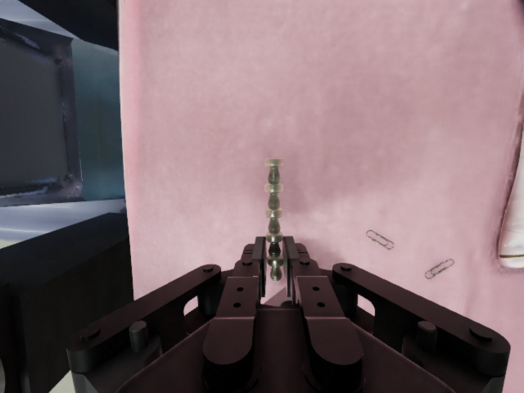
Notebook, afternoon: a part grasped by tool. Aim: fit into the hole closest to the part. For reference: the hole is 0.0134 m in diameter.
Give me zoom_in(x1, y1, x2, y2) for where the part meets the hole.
zoom_in(210, 200, 340, 330)
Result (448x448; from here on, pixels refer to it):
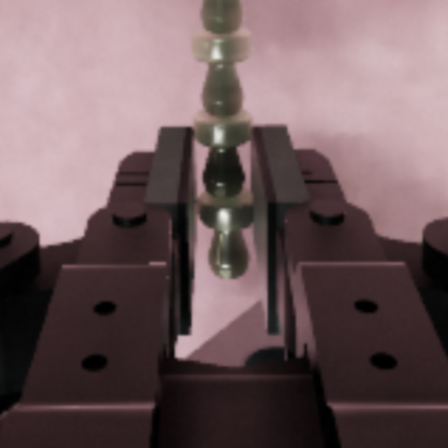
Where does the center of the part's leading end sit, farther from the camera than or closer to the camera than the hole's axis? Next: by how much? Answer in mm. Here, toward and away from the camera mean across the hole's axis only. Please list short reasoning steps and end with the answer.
Leading end at (228,272), hole at (277,366)
Gap along the axis ≈ 21.7 mm
Pushed straight in, it lands at (232,372)
Its miss has a component of 6.2 px closer to the camera
Scale that way ≈ 3.09 px/mm
Offset = 6.2 / 3.09 = 2.0 mm
Answer: closer, 2.0 mm
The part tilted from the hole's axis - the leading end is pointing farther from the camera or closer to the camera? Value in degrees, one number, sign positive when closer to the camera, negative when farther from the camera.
0
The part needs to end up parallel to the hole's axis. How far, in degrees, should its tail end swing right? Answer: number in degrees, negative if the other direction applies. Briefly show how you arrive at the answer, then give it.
Leading end at (228,272)
50 mm back along its center line: (224,24)
If it were straight, that would be at (220,24)
The difference has a component of 4.0 px right
At about 5.35 px/mm, that's 4.0 / 5.35 = 0.7 mm
Its tail end leans asin(0.7 / 50) = 1° that way, so its leading end points left
Answer: -1
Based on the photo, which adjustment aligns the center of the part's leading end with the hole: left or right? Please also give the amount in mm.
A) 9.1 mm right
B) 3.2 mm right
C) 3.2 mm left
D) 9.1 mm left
A
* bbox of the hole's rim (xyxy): [244, 347, 310, 388]
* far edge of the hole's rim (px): (276,347)
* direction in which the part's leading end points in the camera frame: [0.03, 0.99, 0.16]
